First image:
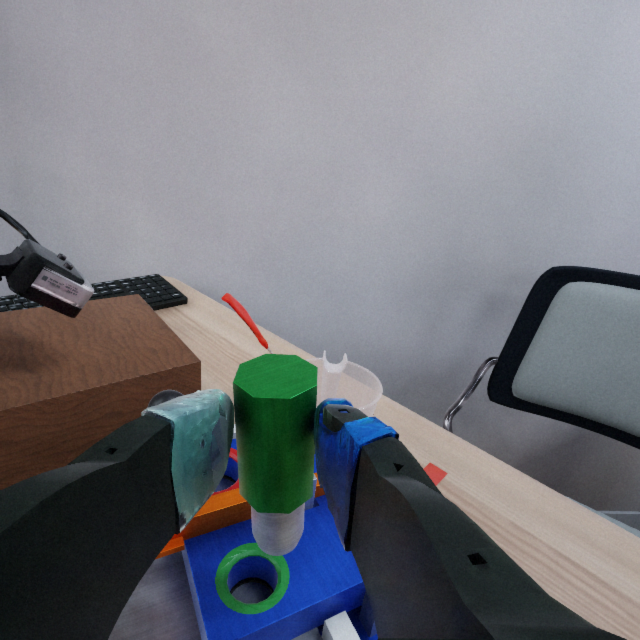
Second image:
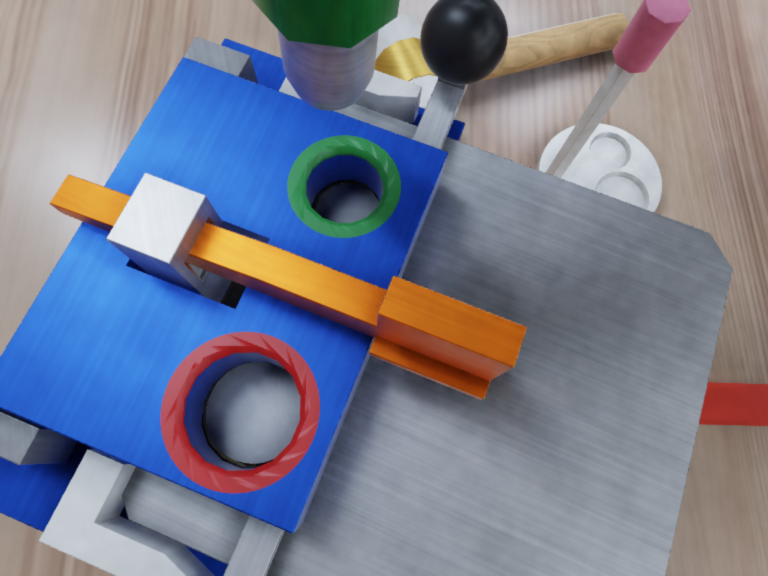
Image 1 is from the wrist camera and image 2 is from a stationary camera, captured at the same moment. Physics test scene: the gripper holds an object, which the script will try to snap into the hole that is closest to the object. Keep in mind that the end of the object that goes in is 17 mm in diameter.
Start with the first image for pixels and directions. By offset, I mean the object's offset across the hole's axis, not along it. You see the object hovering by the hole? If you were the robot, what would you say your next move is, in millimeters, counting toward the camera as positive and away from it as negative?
-5 mm
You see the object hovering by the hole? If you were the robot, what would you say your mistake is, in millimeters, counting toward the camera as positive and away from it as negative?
+5 mm
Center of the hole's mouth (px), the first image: (253, 575)
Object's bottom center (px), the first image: (278, 536)
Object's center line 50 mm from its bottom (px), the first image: (277, 414)
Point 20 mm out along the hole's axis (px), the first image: (255, 538)
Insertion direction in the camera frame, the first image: [-0.11, 0.91, 0.41]
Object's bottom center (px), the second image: (329, 78)
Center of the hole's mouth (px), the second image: (344, 185)
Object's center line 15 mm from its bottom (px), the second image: (328, 23)
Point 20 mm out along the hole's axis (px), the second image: (339, 138)
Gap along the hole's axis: 27 mm
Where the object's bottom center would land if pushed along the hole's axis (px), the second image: (337, 152)
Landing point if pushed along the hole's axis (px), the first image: (272, 588)
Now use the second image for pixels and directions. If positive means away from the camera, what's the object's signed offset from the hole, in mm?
+9 mm
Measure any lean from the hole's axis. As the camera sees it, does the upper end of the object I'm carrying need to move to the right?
No
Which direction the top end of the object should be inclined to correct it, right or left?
It should be inclined to the left.
